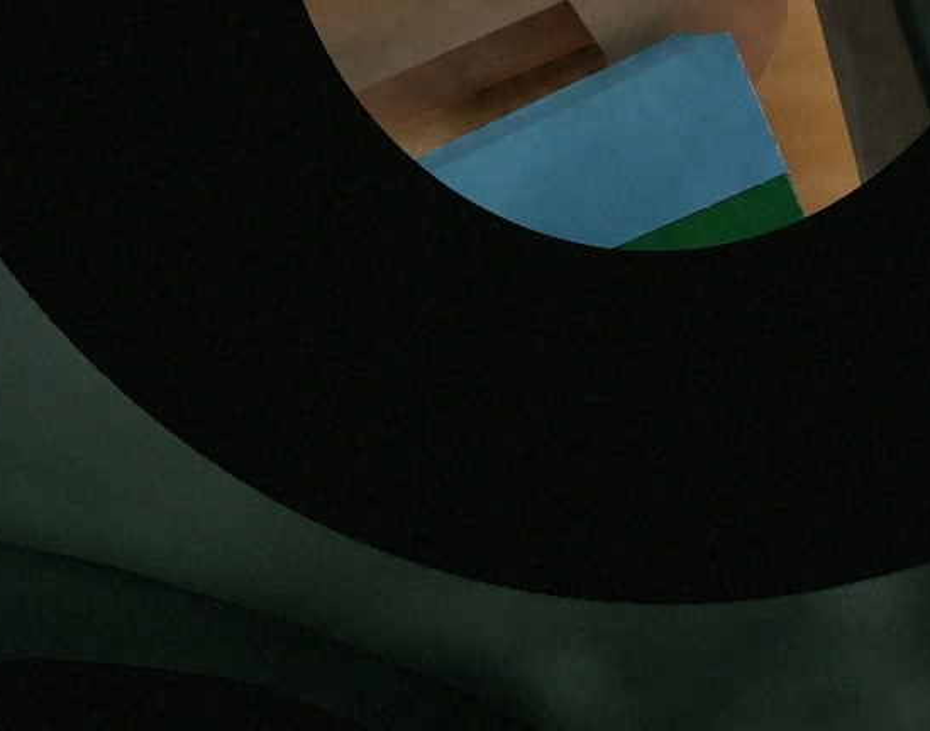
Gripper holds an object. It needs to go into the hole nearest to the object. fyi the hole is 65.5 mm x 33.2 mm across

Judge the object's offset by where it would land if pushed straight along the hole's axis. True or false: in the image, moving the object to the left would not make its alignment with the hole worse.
True

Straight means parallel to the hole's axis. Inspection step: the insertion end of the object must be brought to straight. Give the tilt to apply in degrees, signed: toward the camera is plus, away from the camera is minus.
10°

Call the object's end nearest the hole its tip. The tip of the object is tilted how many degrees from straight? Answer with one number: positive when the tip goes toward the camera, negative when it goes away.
-10°

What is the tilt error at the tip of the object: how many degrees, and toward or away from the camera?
10° away from the camera

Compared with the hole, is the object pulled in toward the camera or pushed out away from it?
Pushed out

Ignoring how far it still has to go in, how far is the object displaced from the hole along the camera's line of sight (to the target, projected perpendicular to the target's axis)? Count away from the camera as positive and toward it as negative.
+3 mm
